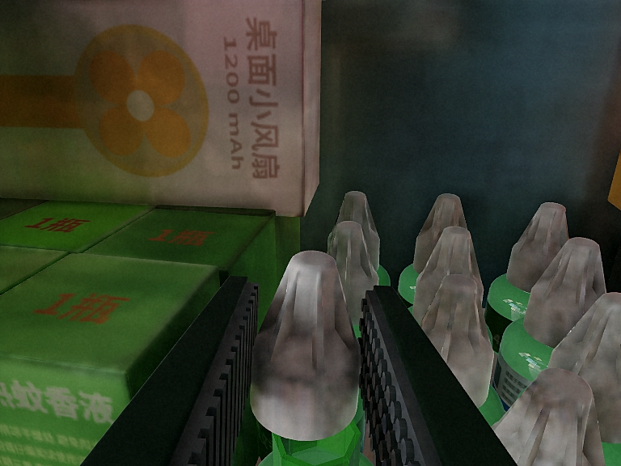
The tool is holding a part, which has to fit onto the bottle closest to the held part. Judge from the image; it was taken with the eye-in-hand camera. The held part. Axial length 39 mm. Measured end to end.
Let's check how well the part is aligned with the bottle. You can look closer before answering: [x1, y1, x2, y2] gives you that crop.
[150, 166, 450, 466]
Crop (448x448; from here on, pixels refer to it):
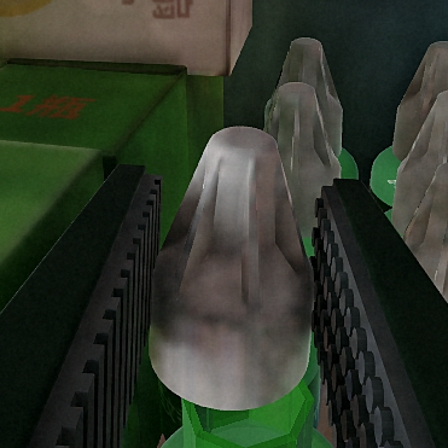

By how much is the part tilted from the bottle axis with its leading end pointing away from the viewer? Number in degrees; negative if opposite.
-1

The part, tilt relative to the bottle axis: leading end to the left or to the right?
Left

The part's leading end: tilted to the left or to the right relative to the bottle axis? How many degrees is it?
4° left

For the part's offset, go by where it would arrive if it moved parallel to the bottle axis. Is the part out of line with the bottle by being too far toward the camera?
No

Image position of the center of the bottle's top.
(247, 397)

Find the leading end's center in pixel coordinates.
(229, 346)

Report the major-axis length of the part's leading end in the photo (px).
160

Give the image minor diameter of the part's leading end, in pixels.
117

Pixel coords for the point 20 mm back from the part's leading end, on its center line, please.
(236, 247)

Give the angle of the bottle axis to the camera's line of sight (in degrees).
43

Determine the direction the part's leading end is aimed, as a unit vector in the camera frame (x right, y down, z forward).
[-0.06, 0.93, 0.37]

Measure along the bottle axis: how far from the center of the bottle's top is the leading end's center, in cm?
0.5 cm

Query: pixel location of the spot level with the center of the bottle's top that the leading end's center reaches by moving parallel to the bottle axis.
(229, 367)

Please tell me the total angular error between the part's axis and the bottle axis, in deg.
4
